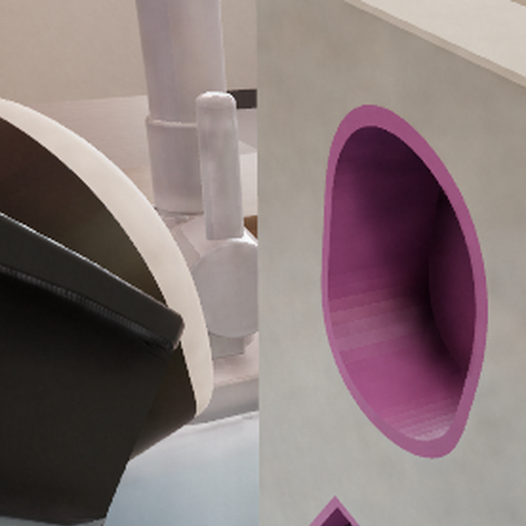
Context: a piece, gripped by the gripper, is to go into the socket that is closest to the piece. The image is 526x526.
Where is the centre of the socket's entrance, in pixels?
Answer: [390, 290]
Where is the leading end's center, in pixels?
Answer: [122, 252]
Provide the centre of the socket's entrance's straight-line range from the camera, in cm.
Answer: 12.4 cm
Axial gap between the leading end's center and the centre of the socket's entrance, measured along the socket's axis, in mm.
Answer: 37.3 mm
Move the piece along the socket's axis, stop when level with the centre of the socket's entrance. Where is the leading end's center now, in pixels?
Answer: [388, 208]
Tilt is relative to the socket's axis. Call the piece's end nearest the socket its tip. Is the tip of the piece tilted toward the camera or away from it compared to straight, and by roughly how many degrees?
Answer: Away from the camera, 11°
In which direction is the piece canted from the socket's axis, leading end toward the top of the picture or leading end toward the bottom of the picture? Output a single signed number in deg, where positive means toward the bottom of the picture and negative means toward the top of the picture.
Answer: -22
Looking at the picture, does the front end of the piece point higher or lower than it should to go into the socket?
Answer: higher
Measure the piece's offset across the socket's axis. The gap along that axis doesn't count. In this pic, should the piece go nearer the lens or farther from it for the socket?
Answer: Farther
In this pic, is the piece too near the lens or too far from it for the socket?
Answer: Too near
